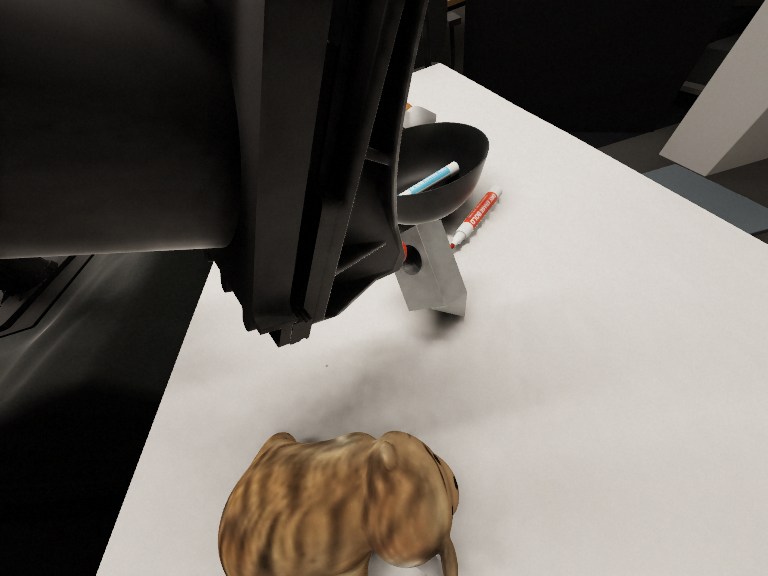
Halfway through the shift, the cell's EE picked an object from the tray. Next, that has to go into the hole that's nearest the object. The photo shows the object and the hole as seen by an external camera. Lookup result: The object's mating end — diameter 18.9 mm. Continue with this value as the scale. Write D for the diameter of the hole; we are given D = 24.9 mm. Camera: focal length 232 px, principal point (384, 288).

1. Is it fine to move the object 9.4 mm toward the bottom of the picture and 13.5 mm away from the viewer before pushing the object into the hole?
Yes. It's already straight, so go ahead.
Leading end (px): (398, 250)
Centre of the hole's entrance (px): (409, 260)
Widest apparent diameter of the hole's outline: 31 px
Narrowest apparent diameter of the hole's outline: 23 px
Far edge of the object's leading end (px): (390, 253)
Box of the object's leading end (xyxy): [389, 238, 407, 262]
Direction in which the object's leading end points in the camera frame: [0.73, -0.31, 0.61]
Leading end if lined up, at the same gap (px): (390, 267)
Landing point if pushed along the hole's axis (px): (418, 244)
